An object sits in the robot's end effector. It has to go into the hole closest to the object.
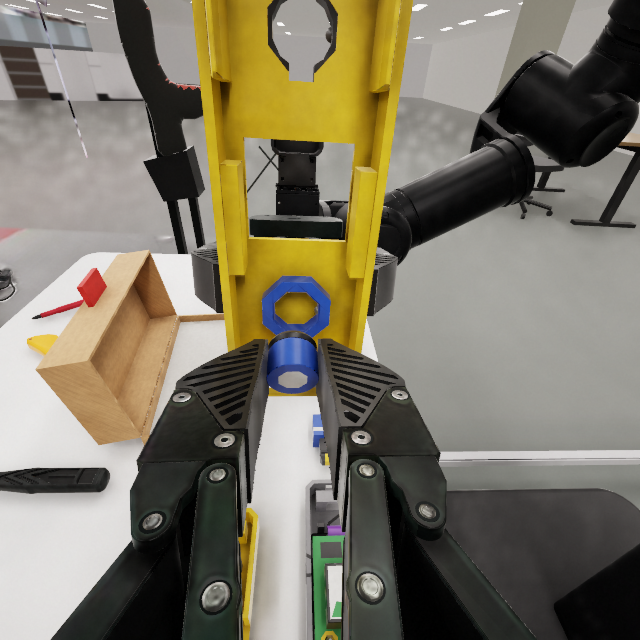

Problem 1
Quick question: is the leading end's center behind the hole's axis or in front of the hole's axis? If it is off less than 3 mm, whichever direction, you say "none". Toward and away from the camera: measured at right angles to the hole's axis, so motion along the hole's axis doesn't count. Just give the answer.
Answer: none
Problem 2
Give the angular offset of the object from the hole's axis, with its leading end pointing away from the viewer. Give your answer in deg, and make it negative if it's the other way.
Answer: -14.7
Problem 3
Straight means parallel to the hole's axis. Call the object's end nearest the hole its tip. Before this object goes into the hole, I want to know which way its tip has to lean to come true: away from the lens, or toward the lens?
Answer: Away from the lens
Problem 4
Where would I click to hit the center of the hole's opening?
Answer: (296, 313)
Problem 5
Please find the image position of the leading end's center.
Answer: (292, 344)
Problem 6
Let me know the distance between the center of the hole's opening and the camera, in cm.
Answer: 18.3 cm
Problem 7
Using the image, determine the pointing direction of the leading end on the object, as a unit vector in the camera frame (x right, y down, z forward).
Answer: [-0.06, -0.72, 0.69]
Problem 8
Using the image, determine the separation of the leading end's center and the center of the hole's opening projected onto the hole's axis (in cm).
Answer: 2.95
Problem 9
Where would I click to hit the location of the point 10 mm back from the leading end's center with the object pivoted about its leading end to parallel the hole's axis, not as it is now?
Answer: (292, 357)
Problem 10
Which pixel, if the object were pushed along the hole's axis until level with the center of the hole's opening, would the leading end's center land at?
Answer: (292, 312)
